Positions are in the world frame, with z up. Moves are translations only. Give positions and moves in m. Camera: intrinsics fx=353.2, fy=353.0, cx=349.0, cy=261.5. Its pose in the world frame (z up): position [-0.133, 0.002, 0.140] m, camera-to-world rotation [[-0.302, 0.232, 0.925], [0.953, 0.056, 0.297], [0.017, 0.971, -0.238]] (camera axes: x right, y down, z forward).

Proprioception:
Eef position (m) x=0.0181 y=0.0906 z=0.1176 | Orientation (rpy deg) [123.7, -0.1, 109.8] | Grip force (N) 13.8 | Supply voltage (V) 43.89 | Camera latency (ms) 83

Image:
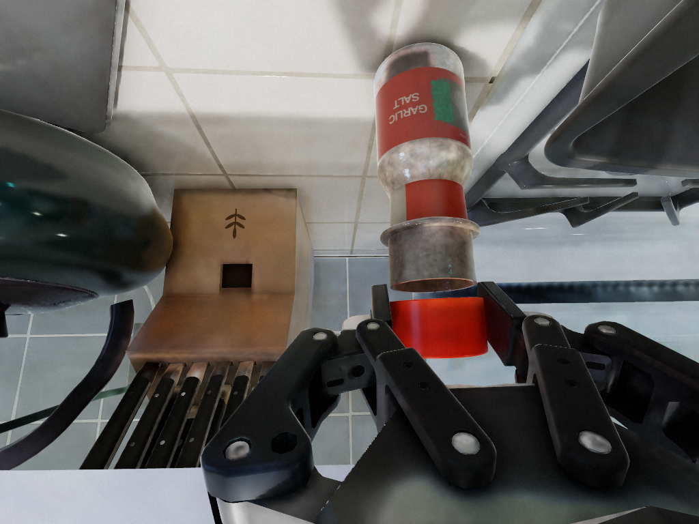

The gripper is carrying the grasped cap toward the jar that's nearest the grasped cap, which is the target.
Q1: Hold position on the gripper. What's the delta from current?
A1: x=0.0000 y=0.0000 z=0.0000
